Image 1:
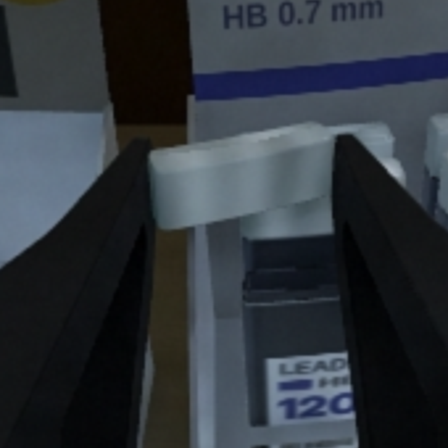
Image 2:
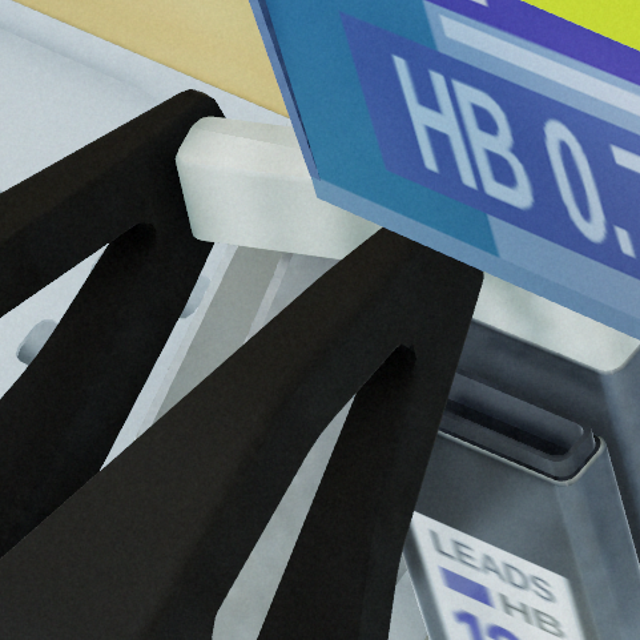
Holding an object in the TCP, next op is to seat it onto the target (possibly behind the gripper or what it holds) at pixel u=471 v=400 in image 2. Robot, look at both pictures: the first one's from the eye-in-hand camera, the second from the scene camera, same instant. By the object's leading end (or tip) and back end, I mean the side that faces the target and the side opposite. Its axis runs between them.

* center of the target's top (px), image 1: [323, 276]
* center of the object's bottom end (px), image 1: [243, 203]
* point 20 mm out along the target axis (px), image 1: [326, 196]
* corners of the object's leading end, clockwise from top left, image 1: [149, 208], [315, 174], [336, 195], [160, 233]
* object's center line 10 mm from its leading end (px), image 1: [242, 154]
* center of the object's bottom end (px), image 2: [335, 234]
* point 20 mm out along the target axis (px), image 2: [435, 275]
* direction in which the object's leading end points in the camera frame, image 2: [0.12, 0.75, 0.65]
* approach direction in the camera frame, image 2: [0.18, 0.71, 0.68]
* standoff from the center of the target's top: 19 mm
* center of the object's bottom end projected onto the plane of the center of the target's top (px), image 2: [372, 355]
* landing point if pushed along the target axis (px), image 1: [247, 280]
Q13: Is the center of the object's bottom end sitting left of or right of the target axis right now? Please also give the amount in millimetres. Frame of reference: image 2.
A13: left, 9 mm
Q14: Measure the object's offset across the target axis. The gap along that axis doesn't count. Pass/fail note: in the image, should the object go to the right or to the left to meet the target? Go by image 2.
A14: To the right
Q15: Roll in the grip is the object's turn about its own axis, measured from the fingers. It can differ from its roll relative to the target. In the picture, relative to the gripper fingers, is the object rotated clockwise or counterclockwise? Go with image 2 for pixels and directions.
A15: It's rotated counterclockwise.
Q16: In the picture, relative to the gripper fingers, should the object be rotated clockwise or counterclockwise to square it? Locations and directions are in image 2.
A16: It should be rotated clockwise.
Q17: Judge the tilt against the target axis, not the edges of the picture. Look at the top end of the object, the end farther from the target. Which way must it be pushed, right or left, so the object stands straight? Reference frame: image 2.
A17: Left
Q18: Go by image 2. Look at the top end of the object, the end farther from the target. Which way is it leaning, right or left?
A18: Right
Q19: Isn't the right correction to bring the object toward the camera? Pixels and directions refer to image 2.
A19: Yes
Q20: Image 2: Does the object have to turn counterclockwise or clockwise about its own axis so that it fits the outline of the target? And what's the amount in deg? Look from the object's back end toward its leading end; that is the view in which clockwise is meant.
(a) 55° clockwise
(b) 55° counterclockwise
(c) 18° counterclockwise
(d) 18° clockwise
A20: d
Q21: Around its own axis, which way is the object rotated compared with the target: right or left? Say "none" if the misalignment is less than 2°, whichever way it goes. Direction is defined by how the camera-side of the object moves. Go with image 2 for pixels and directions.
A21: right
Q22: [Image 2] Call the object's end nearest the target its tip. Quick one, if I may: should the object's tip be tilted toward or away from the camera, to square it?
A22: Away
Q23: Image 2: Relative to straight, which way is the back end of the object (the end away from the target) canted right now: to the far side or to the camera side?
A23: Far side
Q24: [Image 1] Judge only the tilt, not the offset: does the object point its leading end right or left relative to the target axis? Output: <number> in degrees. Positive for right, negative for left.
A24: 0
